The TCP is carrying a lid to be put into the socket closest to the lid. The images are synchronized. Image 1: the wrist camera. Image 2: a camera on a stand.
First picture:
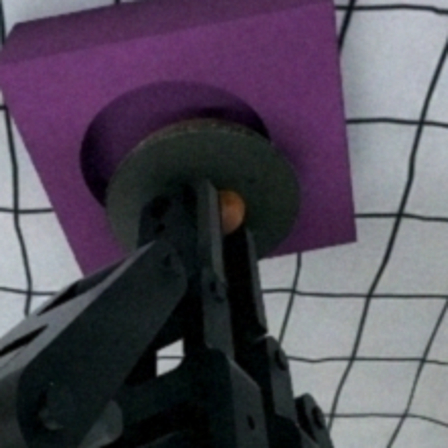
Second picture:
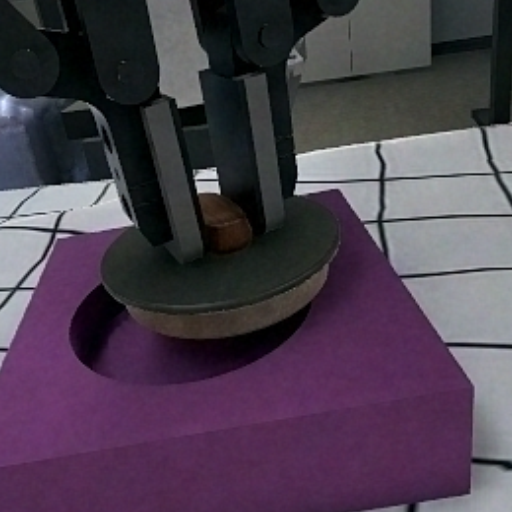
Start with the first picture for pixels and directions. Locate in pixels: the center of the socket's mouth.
[177, 162]

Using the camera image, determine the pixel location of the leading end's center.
[202, 183]

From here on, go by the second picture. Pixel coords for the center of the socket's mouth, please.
[190, 301]

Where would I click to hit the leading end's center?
[225, 278]

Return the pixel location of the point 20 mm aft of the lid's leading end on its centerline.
[211, 208]

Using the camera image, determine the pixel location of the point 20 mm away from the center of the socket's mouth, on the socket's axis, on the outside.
[174, 230]

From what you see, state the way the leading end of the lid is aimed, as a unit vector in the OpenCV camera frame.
[0.18, 0.88, 0.43]

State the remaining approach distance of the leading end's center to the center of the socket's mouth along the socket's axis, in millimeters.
1.1 mm

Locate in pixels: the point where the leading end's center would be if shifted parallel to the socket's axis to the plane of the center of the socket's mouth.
[226, 282]

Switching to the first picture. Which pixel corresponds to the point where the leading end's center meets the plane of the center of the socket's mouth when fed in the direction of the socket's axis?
[202, 181]

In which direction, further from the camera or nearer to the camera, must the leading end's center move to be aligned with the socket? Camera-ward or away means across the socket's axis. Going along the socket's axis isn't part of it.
nearer

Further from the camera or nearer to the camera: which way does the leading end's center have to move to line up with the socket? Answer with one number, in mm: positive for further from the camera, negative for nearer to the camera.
-8.4

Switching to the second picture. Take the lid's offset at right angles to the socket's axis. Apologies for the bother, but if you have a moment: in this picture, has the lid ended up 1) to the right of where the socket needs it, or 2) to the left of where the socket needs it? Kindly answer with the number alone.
1

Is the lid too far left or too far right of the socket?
right
